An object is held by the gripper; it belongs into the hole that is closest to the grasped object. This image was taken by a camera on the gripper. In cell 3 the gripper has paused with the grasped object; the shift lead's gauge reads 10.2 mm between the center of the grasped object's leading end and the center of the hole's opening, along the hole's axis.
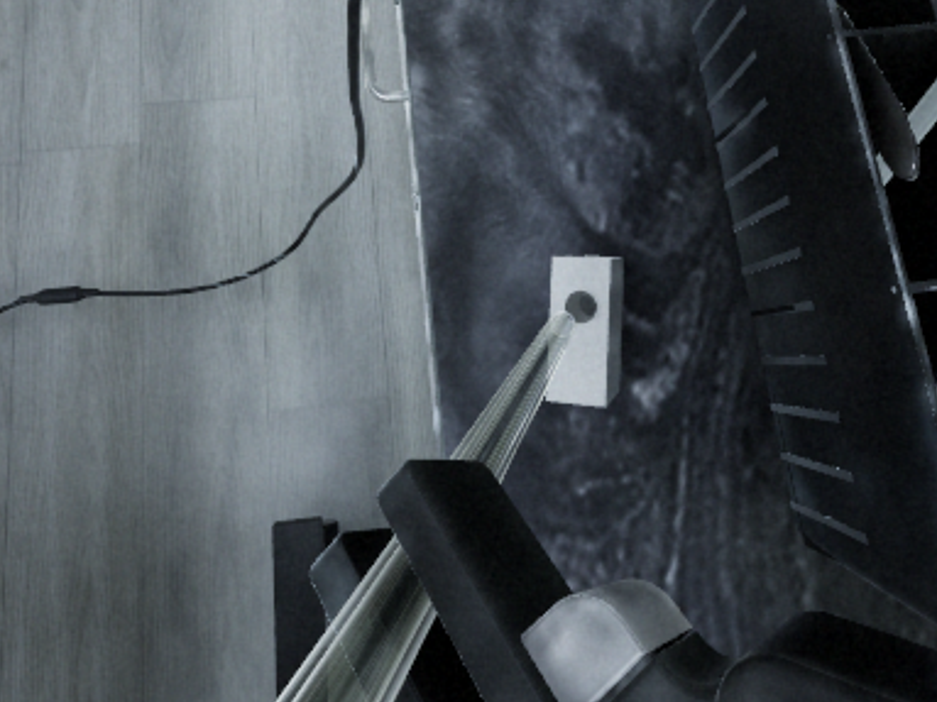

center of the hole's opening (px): (580, 307)
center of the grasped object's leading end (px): (562, 324)
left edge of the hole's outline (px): (564, 306)
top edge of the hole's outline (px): (580, 290)
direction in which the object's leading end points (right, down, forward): [0.18, 0.00, 0.98]
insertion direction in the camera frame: [0.29, 0.09, 0.95]
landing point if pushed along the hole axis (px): (568, 321)
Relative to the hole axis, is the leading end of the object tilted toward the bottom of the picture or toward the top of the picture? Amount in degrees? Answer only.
up, 5°
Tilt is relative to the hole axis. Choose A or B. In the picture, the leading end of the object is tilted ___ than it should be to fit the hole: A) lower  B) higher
B
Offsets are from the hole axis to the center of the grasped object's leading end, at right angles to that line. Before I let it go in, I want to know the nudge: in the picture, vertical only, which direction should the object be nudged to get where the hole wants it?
Up
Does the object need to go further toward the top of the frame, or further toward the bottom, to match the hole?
Further toward the top
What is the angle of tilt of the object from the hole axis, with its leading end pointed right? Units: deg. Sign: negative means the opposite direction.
-6
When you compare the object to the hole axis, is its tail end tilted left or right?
right
